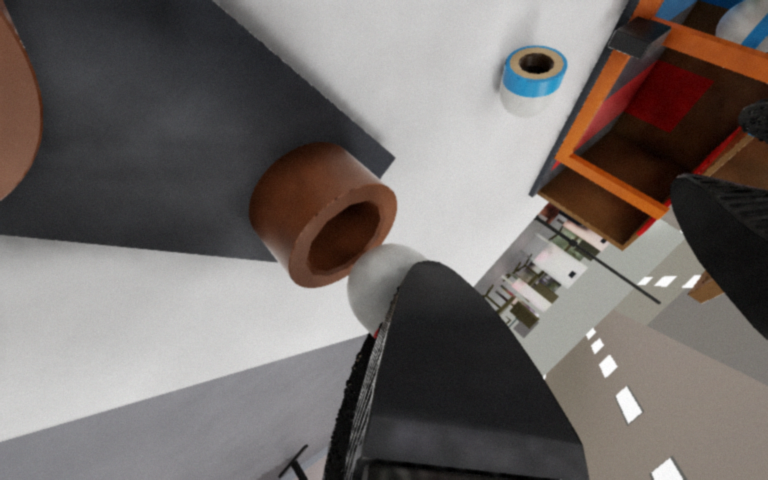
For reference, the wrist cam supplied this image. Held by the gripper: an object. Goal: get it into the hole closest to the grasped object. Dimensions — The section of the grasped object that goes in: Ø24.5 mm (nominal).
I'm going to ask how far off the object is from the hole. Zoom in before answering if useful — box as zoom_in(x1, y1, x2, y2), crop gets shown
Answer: zoom_in(290, 170, 460, 340)
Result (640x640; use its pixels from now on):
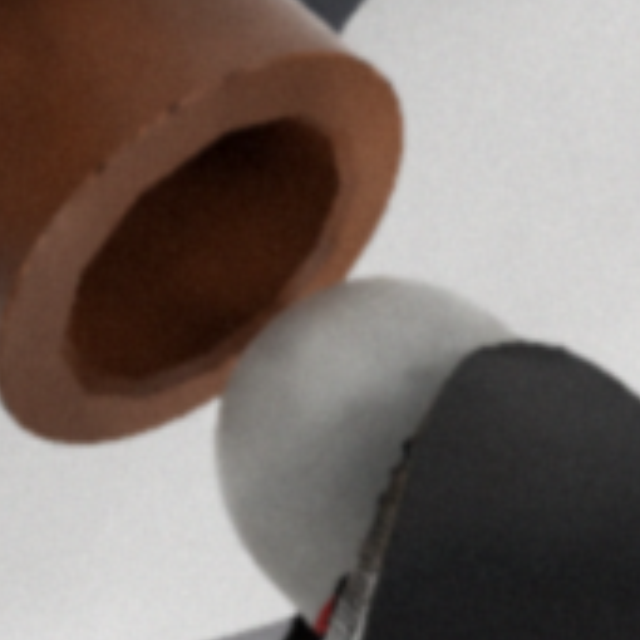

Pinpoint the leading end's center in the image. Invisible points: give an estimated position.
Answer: [269, 329]

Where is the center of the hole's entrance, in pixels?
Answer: [220, 264]

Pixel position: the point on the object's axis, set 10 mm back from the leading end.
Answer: [354, 415]

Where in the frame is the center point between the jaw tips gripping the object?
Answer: [440, 402]

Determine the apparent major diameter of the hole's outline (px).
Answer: 350 px

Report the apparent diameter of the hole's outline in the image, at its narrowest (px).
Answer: 174 px

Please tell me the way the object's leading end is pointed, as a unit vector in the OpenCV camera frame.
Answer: [-0.70, -0.67, 0.27]

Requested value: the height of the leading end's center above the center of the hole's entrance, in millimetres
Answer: 7.7 mm

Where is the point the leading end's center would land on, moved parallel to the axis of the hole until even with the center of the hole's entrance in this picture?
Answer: [213, 270]

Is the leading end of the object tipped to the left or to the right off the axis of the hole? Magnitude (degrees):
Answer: Left, 1°

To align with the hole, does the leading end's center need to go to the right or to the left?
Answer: Right

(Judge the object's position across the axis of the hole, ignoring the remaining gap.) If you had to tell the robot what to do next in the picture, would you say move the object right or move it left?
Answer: I'd say move it right.

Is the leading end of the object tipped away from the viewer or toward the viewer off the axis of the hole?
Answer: Toward

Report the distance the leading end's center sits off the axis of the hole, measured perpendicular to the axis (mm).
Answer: 0.8 mm
